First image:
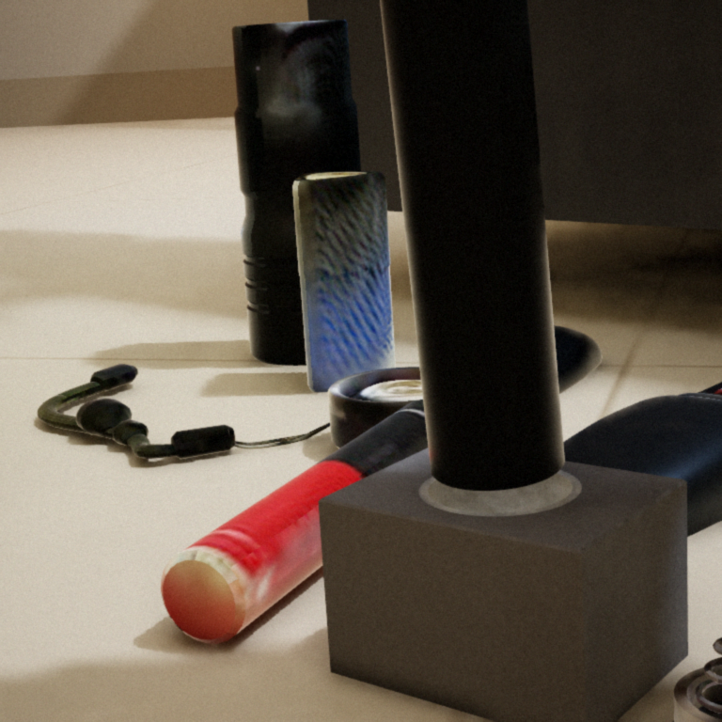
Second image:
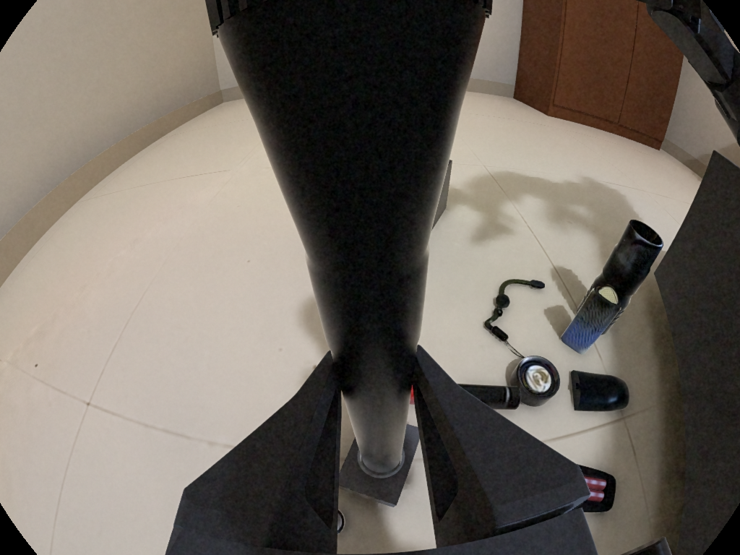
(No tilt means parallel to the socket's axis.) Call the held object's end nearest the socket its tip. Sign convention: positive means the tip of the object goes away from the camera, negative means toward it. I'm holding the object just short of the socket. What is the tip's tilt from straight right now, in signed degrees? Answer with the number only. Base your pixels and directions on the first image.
2

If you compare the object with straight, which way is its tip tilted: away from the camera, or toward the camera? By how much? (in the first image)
Away from the camera, 2 degrees

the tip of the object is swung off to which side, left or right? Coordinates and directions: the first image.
right

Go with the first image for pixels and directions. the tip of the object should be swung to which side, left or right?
left

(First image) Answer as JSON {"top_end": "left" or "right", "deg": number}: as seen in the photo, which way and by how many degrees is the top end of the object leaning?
{"top_end": "left", "deg": 3}
